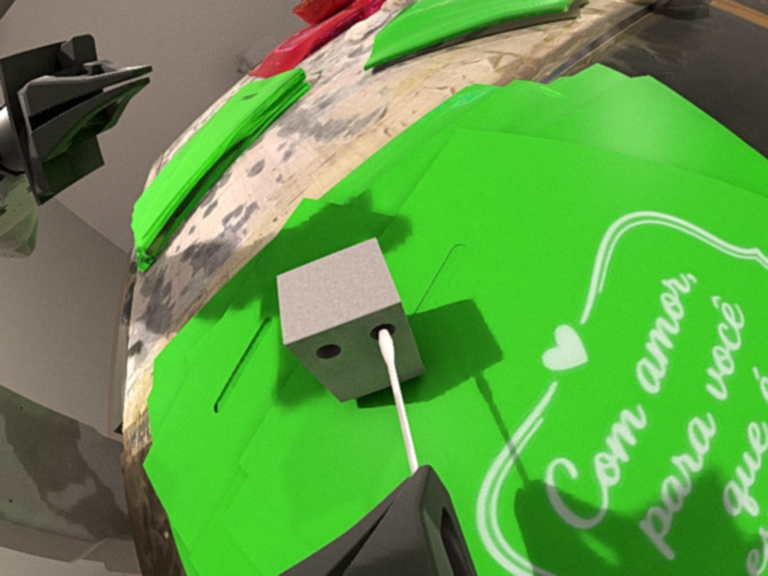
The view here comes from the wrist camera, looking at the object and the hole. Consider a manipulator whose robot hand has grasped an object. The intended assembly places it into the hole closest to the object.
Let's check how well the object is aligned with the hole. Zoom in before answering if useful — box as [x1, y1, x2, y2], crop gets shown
[350, 290, 480, 420]
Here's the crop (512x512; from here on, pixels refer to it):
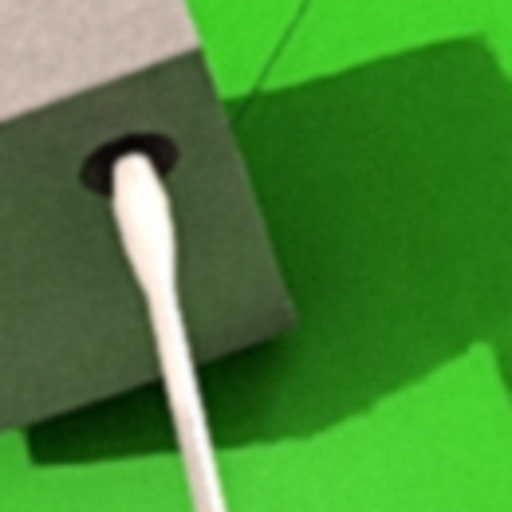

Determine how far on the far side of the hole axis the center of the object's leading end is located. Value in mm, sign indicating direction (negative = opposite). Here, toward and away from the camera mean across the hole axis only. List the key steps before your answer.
Leading end at (130, 157), hole at (129, 165)
Gap along the axis ≈ 1.7 mm
Pushed straight in, it lands at (125, 142)
Its miss has a component of 22.3 px toward the camera
Scale that way ≈ 5.74 px/mm
Offset = 22.3 / 5.74 = 3.9 mm
Answer: -3.9

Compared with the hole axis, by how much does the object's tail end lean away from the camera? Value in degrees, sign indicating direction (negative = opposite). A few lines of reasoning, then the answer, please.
If it were straight, the object would be seen about 56° from end-on
It's seen about 52° from end-on
Its tail end leans 56 - 52 = 4° toward the camera, so its leading end points away from the camera
Answer: -4

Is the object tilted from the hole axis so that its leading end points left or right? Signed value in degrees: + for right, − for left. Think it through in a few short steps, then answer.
Leading end at (130, 157)
30 mm back along its center line: (192, 432)
If it were straight, that would be at (224, 435)
The difference has a component of 29.0 px left
At about 12.02 px/mm, that's 29.0 / 12.02 = 2.4 mm
Its tail end leans asin(2.4 / 30) = 5° that way, so its leading end points right
Answer: +5

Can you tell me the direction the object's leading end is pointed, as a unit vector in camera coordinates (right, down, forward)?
[-0.17, -0.69, 0.71]

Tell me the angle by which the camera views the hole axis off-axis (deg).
57°

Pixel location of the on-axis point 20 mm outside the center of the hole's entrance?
(187, 338)
